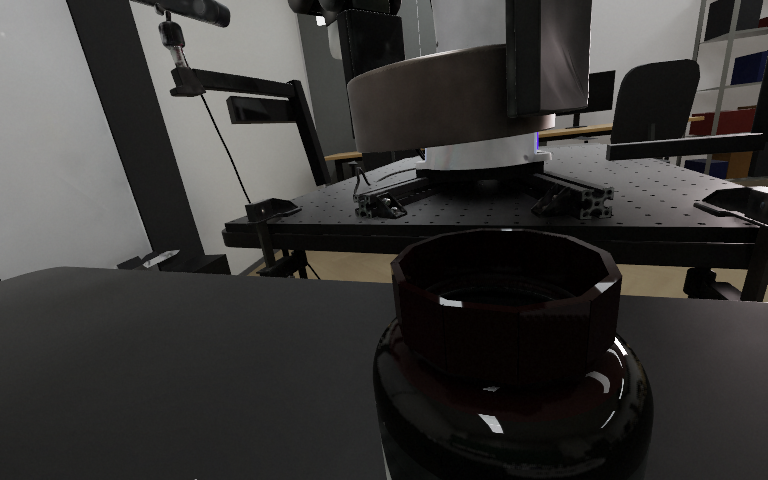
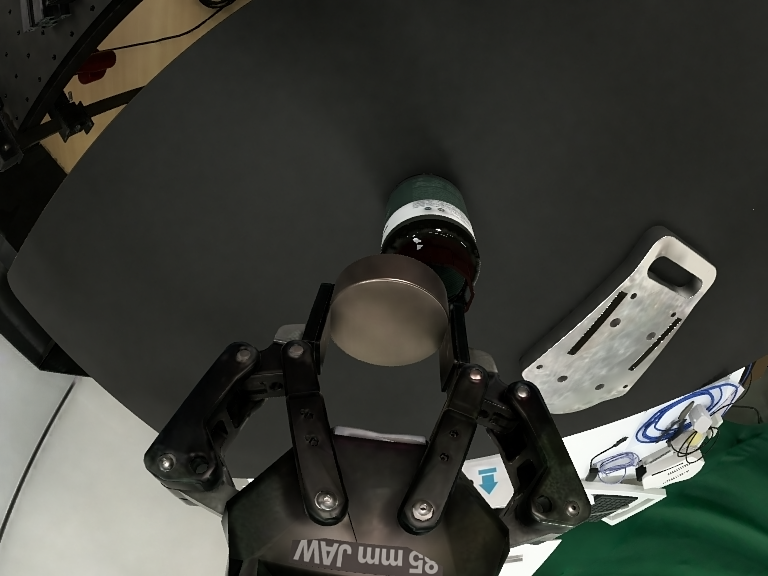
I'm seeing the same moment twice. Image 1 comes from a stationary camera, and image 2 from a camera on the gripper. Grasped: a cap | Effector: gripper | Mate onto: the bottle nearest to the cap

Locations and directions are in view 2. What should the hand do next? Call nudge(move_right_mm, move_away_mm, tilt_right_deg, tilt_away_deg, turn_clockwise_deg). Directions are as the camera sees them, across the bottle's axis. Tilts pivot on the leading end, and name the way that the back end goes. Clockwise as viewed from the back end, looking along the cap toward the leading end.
nudge(21.8, 19.5, 1, -1, 0)
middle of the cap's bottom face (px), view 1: [449, 139]
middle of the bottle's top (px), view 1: [494, 257]
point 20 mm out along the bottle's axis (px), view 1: [492, 170]
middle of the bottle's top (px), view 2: [432, 296]
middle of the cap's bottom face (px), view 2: [389, 301]
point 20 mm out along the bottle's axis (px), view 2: [433, 321]
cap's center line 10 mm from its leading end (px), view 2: [388, 315]
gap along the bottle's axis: 26.3 mm
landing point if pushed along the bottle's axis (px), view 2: [392, 268]
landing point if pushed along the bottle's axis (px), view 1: [454, 226]
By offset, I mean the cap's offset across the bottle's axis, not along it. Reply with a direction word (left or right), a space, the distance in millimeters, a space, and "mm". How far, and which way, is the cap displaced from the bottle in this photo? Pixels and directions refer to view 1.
left 10.0 mm
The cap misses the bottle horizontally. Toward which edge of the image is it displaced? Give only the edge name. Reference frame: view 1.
left
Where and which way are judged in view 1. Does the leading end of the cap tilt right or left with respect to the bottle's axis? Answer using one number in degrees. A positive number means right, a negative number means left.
1
